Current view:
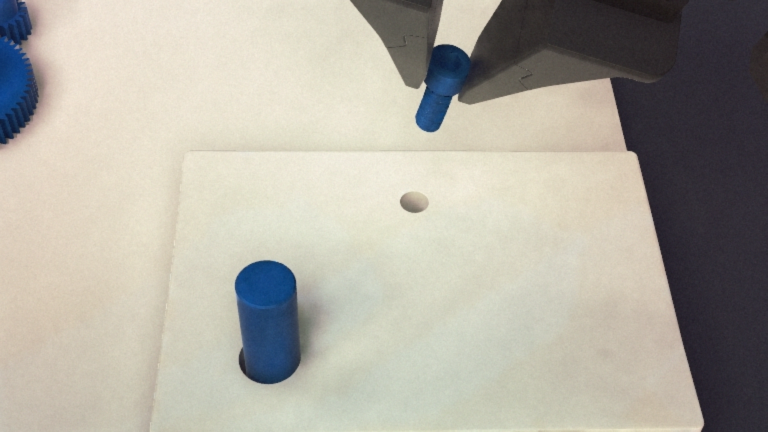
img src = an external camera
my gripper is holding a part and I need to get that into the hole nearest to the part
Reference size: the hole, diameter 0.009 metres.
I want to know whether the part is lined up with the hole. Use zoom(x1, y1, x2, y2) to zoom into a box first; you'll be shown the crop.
zoom(330, 0, 610, 280)
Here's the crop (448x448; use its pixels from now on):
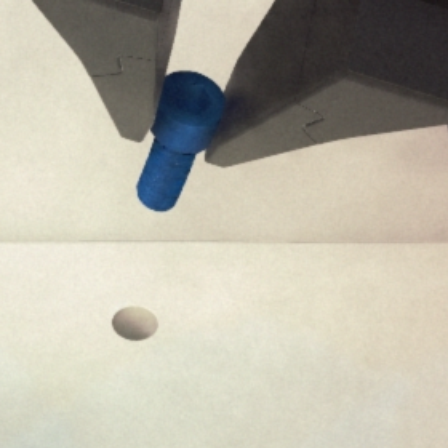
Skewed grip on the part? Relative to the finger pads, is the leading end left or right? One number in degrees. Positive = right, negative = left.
2
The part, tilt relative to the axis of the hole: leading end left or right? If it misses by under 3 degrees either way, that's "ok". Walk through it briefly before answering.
Leading end at (156, 194)
20 mm back along its center line: (181, 126)
If it were straight, that would be at (164, 113)
The difference has a component of 18.2 px right
At about 5.71 px/mm, that's 18.2 / 5.71 = 3.2 mm
Its upper end leans asin(3.2 / 20) = 9° that way, so its leading end points left
Final answer: Left
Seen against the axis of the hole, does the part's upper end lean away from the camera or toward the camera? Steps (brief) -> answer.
Leading end at (156, 194)
20 mm back along its center line: (181, 126)
If it were straight, that would be at (164, 113)
The difference has a component of 9.9 px toward the camera
At about 3.84 px/mm, that's 9.9 / 3.84 = 2.6 mm
Its upper end leans asin(2.6 / 20) = 7° that way, so its leading end points away from the camera
Final answer: Toward
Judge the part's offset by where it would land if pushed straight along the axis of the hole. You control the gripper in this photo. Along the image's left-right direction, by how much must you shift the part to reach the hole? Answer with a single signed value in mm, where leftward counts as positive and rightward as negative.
+1.8 mm
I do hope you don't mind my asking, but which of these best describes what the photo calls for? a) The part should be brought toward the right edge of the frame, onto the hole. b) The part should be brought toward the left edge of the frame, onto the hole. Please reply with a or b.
b
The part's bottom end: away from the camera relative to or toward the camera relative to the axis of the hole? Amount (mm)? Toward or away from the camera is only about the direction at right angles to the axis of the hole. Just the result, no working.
0.6 mm away
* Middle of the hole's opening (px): (135, 322)
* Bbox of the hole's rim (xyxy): [113, 305, 157, 339]
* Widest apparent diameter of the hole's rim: 45 px
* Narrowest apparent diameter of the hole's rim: 34 px
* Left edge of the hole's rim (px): (112, 320)
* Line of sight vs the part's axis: 39 degrees
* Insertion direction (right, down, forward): [-0.04, 0.65, 0.76]
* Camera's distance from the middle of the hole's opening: 34.6 cm
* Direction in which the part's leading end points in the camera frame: [-0.18, 0.52, 0.83]
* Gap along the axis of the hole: 35.3 mm
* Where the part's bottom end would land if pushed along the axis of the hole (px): (144, 321)
